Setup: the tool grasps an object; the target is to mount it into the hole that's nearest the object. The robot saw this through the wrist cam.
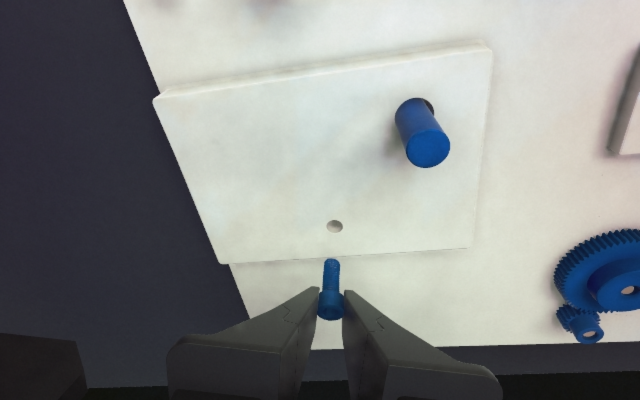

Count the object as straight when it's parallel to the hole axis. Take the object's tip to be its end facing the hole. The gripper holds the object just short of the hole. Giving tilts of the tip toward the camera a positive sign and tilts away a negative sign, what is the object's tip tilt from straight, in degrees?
+6°

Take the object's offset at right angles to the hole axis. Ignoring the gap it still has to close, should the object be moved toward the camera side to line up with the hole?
Yes

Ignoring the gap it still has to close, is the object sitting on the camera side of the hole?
No
